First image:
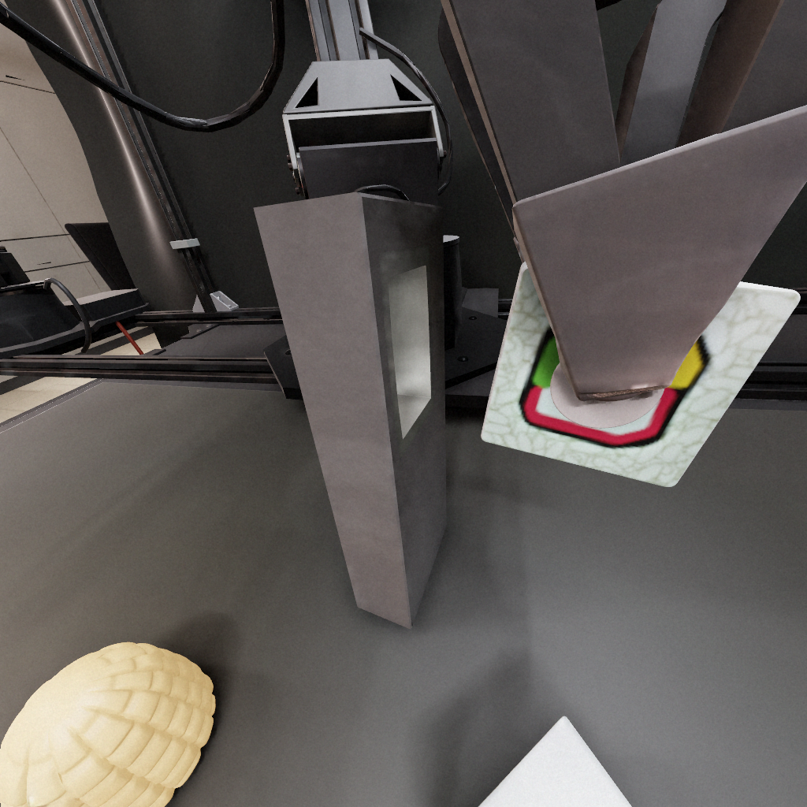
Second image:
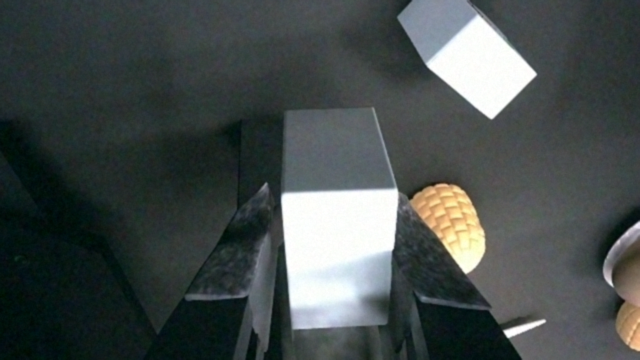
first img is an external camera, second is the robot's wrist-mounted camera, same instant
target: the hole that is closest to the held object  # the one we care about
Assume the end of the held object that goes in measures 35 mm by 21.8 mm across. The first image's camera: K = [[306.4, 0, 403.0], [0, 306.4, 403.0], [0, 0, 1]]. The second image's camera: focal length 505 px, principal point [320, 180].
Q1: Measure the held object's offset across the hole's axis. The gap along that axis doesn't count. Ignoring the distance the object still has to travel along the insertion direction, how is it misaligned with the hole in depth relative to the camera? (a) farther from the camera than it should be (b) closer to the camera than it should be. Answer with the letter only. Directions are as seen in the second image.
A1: b
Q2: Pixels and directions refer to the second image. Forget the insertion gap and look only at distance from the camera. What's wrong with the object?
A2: Too close to the camera.
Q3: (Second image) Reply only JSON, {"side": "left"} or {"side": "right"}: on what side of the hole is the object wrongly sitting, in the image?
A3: {"side": "left"}
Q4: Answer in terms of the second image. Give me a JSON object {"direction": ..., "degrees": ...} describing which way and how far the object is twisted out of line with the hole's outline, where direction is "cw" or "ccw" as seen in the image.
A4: {"direction": "cw", "degrees": 3}
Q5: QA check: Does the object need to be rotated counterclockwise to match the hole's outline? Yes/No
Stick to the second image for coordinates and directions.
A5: Yes
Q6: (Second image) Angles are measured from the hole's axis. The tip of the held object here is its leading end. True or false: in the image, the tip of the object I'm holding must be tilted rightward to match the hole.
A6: False
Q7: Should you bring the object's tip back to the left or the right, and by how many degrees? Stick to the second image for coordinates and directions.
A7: The left, 5°
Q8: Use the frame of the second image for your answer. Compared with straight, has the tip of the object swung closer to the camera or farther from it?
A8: closer
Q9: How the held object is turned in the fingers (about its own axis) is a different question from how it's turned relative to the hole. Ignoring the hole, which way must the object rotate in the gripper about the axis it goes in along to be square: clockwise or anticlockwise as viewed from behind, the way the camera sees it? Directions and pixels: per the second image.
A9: clockwise
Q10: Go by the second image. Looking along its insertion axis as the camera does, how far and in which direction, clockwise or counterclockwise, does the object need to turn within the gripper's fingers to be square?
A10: It needs to turn 3° clockwise in the fingers.
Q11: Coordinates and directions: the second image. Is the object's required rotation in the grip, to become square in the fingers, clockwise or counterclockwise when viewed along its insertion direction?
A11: Clockwise
